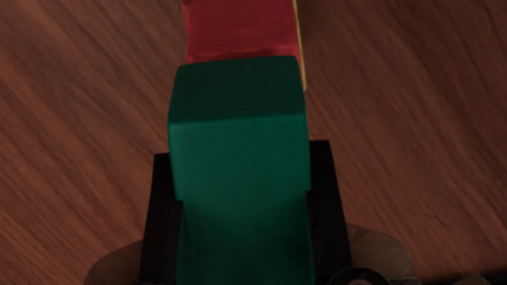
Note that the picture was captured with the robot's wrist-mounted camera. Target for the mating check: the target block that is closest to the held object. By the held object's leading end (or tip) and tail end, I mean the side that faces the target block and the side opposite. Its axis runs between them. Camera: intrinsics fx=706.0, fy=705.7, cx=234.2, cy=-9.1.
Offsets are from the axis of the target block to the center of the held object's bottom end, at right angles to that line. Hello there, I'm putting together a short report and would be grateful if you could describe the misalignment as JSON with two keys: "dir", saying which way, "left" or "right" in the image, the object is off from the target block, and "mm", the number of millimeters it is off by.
{"dir": "left", "mm": 1.8}
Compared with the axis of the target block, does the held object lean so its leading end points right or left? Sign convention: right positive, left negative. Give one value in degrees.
0.0
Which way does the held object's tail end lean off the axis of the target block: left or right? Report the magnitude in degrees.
0.0°
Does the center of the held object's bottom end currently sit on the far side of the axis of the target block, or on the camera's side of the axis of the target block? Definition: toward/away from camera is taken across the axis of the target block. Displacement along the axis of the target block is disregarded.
Camera's side
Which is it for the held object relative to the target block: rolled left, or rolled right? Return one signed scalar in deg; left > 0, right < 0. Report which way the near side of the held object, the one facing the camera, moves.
-1.3
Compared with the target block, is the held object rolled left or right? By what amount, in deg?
1.3° right
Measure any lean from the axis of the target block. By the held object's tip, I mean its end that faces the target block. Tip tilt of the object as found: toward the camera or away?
As found, the tip is tilted 10.1° away from the camera.
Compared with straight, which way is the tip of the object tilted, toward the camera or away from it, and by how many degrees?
Away from the camera, 10.1°
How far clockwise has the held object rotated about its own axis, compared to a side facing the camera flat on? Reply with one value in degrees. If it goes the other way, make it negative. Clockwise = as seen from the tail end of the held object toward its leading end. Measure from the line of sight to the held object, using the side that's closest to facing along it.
-3.4
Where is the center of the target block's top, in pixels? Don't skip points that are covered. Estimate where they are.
x=253, y=142
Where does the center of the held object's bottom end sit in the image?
x=247, y=164
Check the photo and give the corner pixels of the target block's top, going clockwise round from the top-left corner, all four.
x=181, y=57, x=301, y=45, x=315, y=216, x=212, y=225
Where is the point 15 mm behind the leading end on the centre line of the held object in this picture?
x=248, y=200
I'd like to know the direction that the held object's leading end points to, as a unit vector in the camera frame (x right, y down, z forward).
[0.00, -0.34, 0.94]
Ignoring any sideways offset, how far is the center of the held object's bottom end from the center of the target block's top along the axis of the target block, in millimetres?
10.2 mm
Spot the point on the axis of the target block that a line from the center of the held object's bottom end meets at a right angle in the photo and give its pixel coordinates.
x=254, y=170
